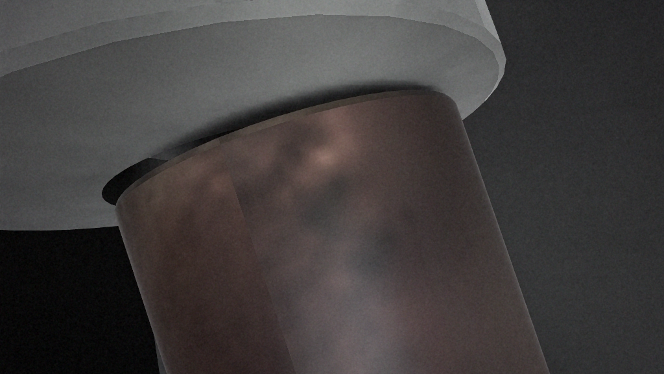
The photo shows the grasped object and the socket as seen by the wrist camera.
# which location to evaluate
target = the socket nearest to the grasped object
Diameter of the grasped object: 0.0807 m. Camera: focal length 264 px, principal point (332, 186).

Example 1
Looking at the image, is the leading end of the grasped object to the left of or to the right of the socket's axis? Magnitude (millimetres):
8.2 mm right

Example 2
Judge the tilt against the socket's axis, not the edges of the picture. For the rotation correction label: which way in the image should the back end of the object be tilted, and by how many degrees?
Left, 3°

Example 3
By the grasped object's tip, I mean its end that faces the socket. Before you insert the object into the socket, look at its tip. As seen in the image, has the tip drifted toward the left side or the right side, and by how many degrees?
The left side, 3 degrees

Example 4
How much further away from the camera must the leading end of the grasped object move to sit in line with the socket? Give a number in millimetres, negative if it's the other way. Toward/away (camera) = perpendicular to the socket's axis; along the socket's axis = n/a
11.8
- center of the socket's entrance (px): (272, 173)
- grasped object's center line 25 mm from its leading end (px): (331, 259)
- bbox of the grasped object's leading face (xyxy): [113, 86, 453, 219]
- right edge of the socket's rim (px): (391, 143)
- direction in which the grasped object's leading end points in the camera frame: [-0.33, -0.94, 0.10]
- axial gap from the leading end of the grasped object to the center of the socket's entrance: 3.7 mm
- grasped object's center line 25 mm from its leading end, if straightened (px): (326, 261)
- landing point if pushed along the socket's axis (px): (297, 158)
